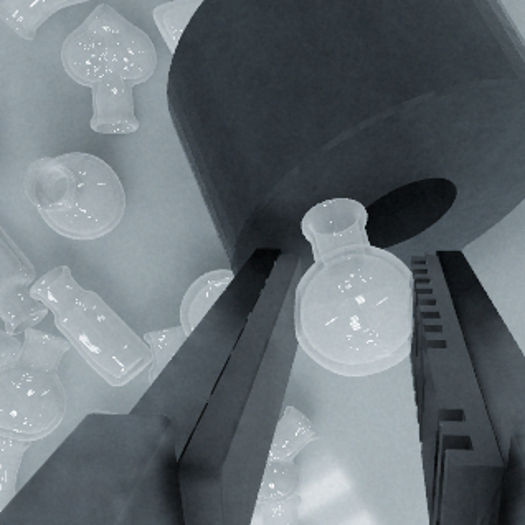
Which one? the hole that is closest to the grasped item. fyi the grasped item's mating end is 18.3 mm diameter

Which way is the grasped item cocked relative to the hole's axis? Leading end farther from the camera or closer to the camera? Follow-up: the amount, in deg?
Farther, 7 deg

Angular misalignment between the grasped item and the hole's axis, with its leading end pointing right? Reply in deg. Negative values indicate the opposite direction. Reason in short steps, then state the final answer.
Leading end at (332, 217)
20 mm back along its center line: (364, 337)
If it were straight, that would be at (387, 335)
The difference has a component of 20.5 px left
At about 7.2 px/mm, that's 20.5 / 7.2 = 2.8 mm
Its rear end leans asin(2.8 / 20) = 8° that way, so its leading end points right
Answer: 8

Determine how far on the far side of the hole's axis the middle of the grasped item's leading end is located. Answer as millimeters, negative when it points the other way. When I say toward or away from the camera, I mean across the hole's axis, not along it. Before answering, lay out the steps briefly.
Leading end at (332, 217), hole at (401, 216)
Gap along the axis ≈ 0.9 mm
Pushed straight in, it lands at (330, 211)
Its miss has a component of 36.7 px closer to the camera
Scale that way ≈ 2.8 px/mm
Offset = 36.7 / 2.8 = 13.1 mm
Answer: -13.1

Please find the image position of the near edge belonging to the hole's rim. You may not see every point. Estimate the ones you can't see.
(392, 190)

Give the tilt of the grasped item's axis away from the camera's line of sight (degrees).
57 deg

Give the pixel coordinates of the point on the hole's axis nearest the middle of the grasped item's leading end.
(404, 221)

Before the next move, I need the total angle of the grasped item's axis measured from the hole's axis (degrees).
11 deg
